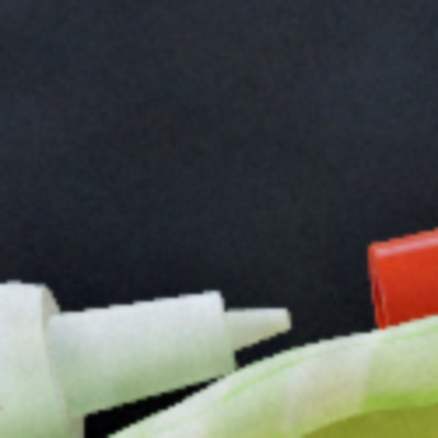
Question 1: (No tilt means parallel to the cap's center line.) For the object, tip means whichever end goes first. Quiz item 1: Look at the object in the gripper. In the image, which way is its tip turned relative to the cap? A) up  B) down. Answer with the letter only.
A
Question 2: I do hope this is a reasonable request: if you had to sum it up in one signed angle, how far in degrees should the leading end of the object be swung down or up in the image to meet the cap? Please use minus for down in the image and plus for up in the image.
-2°
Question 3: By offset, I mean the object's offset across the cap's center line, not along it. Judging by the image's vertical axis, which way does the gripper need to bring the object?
Down
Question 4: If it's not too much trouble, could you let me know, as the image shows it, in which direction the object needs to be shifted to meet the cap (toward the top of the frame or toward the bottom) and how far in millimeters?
Toward the bottom of the frame, 2 mm
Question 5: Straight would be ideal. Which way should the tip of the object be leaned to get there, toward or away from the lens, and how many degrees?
Toward the lens, 4°
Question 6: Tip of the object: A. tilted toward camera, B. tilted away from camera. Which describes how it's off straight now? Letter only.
B
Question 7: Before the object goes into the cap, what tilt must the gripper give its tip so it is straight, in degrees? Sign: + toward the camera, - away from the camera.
+4°
